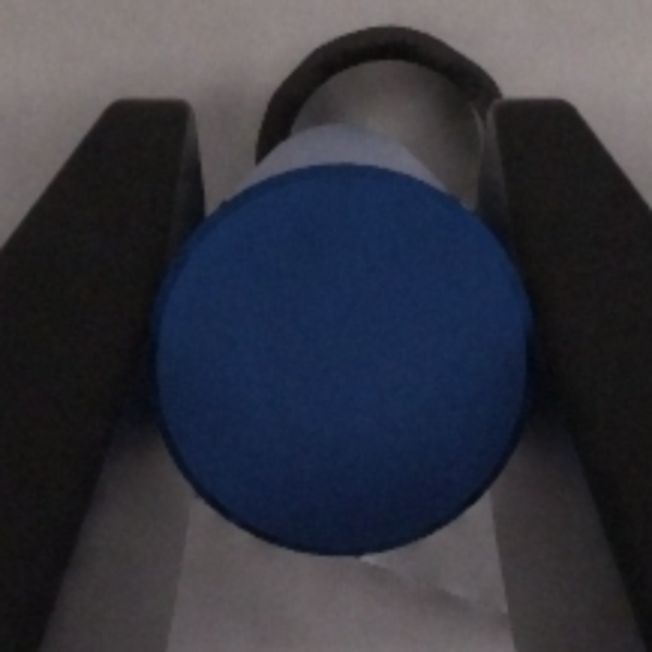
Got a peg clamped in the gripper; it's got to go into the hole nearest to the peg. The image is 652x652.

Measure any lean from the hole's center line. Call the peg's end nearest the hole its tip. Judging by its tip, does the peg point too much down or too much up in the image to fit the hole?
down
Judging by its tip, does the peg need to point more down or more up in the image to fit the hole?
up
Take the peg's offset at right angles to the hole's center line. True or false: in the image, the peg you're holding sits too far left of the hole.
True
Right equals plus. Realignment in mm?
4 mm
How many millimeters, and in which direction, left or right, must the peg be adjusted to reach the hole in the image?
4 mm, right
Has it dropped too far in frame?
Yes
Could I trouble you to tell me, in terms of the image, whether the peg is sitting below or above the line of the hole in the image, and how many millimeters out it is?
Below, 4 mm
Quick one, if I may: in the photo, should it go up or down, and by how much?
Up, 4 mm
